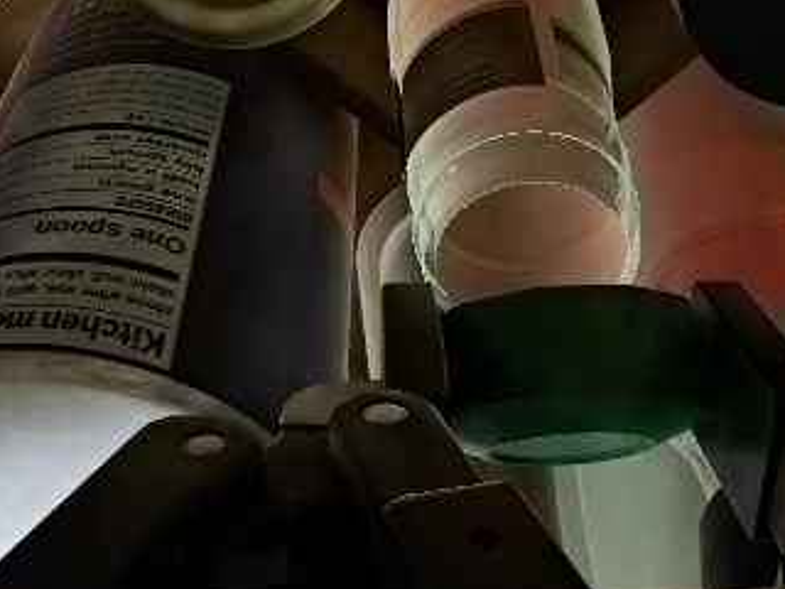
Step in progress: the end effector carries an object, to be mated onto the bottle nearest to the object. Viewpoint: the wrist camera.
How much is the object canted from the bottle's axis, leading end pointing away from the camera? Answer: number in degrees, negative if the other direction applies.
-30
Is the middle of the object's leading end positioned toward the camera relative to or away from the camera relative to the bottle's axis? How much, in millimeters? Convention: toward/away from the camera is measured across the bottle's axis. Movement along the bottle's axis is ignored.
3.4 mm toward
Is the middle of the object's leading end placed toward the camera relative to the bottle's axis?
yes
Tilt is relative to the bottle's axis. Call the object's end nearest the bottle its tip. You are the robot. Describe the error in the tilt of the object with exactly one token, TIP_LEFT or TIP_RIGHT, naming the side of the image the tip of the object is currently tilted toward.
TIP_RIGHT
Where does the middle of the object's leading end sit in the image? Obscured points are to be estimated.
(560, 329)
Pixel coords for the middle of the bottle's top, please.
(532, 263)
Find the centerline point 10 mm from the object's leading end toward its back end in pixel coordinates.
(565, 398)
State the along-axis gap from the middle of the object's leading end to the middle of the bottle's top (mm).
19.3
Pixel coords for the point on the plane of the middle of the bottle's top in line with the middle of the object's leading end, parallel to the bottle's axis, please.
(547, 244)
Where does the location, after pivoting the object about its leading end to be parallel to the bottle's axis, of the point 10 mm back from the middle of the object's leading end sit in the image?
(568, 380)
